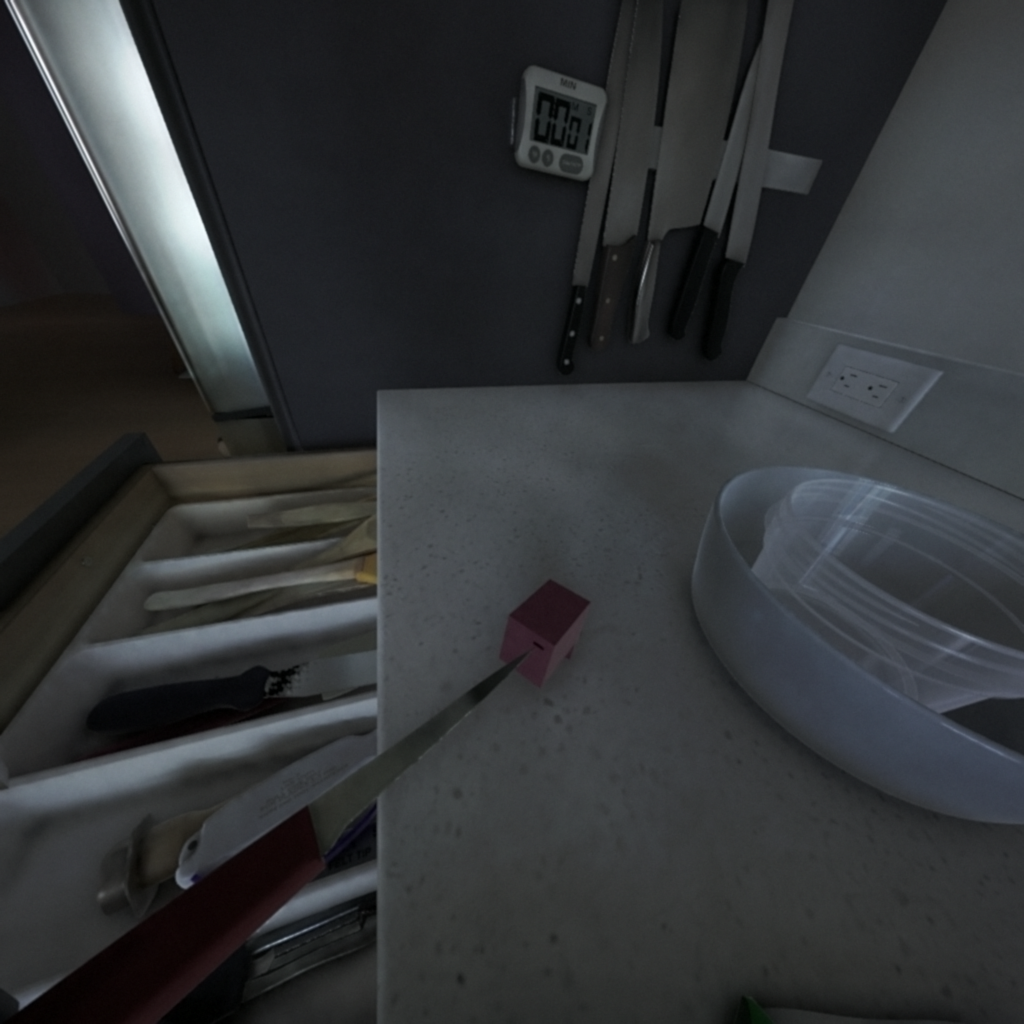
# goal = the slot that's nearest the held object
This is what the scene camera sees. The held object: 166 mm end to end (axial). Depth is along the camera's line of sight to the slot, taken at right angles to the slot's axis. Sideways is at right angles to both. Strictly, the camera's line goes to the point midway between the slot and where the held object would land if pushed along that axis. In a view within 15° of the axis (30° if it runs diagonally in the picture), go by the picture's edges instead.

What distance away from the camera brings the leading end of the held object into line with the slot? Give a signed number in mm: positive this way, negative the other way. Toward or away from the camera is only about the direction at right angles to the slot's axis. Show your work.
Leading end at (535, 647), slot at (538, 645)
Gap along the axis ≈ 5.3 mm
Pushed straight in, it lands at (542, 639)
Its miss has a component of 7.0 px towards the camera
Scale that way ≈ 1.75 px/mm
Offset = 7.0 / 1.75 = 4.0 mm
Final answer: +4.0
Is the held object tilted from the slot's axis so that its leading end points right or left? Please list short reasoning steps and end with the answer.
Leading end at (535, 647)
50 mm back along its center line: (417, 742)
If it were straight, that would be at (439, 755)
The difference has a component of 26.4 px left
At about 3.78 px/mm, that's 26.4 / 3.78 = 7.0 mm
Its rear end leans asin(7.0 / 50) = 8° that way, so its leading end points right
Final answer: Right
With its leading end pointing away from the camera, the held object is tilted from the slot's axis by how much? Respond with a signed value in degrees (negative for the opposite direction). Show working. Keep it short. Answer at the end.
If it were straight, the held object would be seen about 49° from end-on
It's seen about 60° from end-on
Its rear end leans 60 - 49 = 11° away from the camera, so its leading end points towards the camera
Final answer: -11
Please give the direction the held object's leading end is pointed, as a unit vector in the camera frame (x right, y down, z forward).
[0.73, -0.32, 0.61]
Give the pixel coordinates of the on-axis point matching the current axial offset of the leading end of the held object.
(531, 653)
